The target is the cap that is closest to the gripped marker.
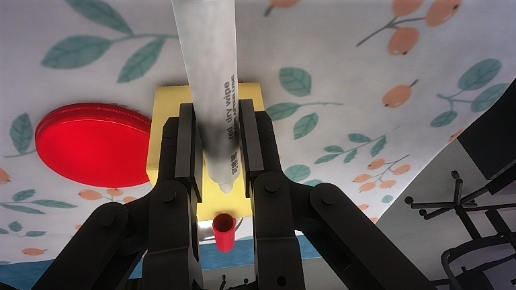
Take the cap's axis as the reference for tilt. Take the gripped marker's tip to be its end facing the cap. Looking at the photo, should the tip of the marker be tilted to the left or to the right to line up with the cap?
To the left.

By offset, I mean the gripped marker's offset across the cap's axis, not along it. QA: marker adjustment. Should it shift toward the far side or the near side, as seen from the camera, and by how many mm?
Near side, 3.9 mm

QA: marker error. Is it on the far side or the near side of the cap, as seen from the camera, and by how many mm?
Far side, 3.9 mm

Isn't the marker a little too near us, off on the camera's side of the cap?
No

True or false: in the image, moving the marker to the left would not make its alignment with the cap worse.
True

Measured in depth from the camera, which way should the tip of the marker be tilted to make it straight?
Toward the camera

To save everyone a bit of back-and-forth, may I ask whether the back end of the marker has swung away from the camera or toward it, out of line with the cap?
Toward

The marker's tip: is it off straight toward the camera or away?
Away, by 3°.
